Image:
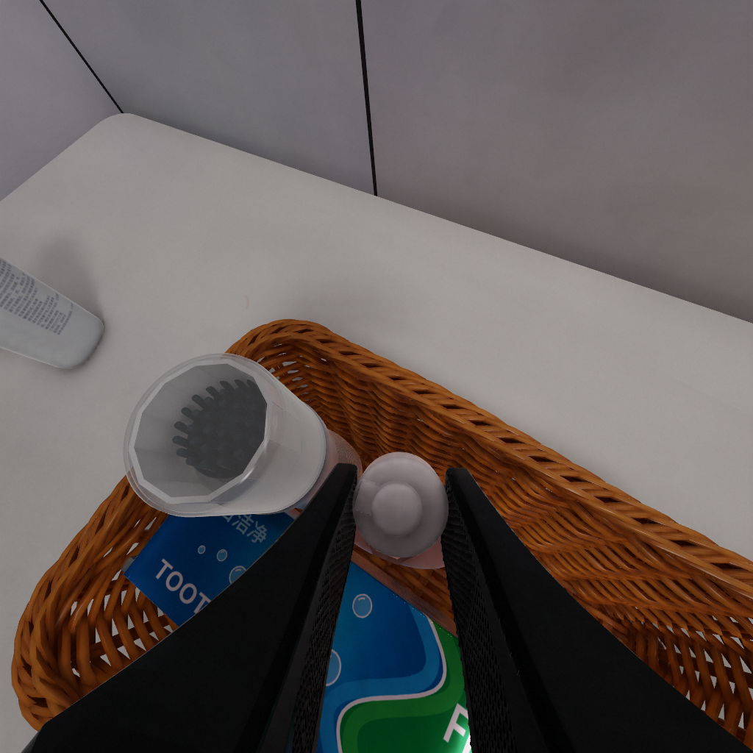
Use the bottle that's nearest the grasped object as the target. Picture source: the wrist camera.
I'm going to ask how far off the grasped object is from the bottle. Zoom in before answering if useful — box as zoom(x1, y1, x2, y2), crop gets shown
zoom(300, 410, 490, 600)
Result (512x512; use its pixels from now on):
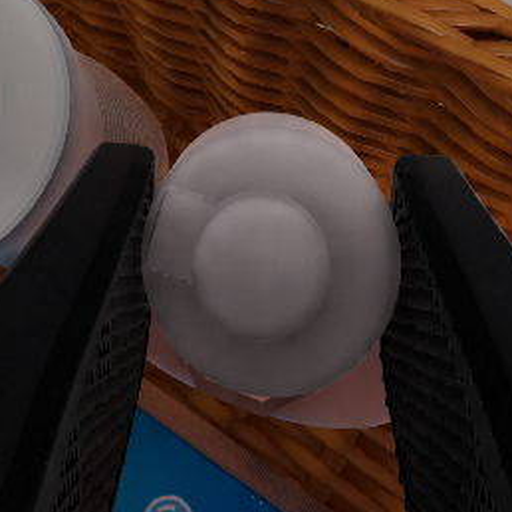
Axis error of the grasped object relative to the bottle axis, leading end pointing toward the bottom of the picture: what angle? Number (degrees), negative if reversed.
-14
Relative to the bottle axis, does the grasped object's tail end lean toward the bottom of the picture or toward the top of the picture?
Down
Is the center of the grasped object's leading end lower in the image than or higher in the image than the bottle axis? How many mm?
10 mm higher
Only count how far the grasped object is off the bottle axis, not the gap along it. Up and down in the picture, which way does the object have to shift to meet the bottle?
Down
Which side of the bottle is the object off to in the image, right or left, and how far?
Right, 2 mm
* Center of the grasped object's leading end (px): [269, 225]
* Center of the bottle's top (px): [256, 316]
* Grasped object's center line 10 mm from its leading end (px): [269, 249]
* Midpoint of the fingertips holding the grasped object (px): [268, 213]
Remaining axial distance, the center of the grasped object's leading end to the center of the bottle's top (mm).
Unclear when looking along the axis: probably 0 to 12 mm. A look from the side would help.
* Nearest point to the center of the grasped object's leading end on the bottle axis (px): [255, 320]
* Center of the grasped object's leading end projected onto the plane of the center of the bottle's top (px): [270, 226]
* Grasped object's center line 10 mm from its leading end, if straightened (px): [267, 223]
